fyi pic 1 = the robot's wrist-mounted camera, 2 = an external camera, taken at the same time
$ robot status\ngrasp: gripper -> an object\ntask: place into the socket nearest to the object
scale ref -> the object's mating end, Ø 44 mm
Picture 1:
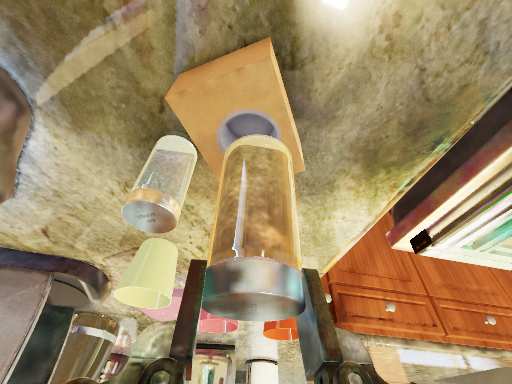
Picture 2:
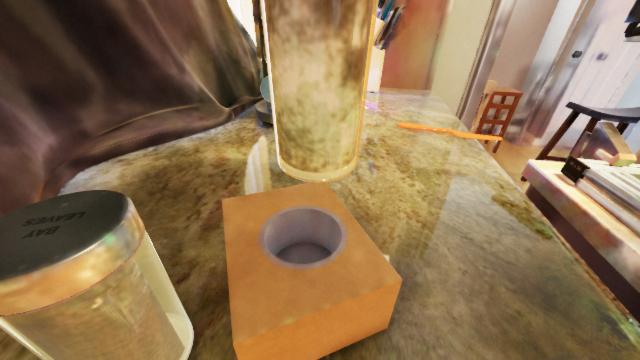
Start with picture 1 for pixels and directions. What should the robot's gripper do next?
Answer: Swing the object's back end 5° toward the viewer, pivoting on its leading end. Shift the object 7.3 mm to the left and 12.8 mm away from the viewer. Then slide it straight in.
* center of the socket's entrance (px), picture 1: [249, 139]
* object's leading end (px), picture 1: [258, 159]
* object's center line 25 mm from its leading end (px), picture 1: [256, 188]
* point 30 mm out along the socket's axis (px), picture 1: [247, 162]
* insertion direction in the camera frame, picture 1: [0.03, -0.71, 0.70]
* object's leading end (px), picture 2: [317, 161]
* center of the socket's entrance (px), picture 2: [303, 232]
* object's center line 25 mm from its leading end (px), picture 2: [318, 118]
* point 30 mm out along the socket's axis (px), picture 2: [302, 191]
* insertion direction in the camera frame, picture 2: [-0.02, 0.85, 0.52]
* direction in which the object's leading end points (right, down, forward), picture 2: [-0.02, 0.81, 0.59]
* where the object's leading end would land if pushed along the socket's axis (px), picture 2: [316, 219]
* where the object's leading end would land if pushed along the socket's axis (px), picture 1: [259, 126]

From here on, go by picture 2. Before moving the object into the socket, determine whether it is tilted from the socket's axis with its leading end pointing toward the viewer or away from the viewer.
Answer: away

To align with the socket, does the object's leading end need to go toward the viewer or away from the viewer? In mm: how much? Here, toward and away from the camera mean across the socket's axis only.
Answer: 12.2 mm toward

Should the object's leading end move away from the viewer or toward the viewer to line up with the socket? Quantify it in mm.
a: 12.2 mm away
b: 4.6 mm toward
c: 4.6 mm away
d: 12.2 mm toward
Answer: d
